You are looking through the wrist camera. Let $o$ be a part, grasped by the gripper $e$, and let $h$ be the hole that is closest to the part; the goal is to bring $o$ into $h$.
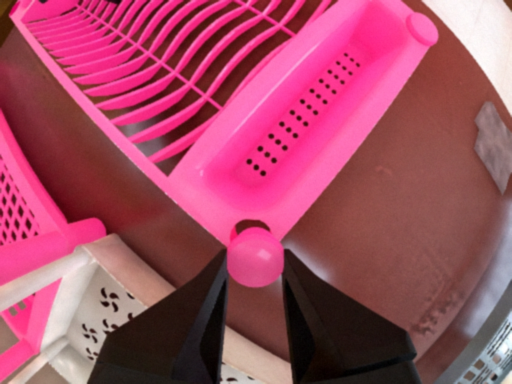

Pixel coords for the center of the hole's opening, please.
(251,239)

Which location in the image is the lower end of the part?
(255,245)

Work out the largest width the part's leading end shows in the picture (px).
40 px

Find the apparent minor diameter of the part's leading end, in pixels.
35 px

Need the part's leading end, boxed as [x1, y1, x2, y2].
[235, 227, 275, 262]

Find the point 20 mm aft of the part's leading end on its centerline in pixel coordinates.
(255,264)

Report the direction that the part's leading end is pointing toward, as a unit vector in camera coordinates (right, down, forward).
[-0.01, -0.25, 0.97]

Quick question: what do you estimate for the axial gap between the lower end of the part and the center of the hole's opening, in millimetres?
3.3 mm

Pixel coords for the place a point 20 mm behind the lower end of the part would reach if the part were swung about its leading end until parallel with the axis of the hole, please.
(254,257)

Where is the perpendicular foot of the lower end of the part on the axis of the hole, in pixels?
(251,240)

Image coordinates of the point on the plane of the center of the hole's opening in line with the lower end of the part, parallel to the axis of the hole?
(255,243)

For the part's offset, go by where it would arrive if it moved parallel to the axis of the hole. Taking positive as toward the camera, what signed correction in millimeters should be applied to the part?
+2.7 mm

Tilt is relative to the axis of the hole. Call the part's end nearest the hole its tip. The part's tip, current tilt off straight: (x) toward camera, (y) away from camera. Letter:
x

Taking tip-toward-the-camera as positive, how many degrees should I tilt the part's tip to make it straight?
-10.8 degrees

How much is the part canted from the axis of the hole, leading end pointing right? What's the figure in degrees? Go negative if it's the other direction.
-1.8
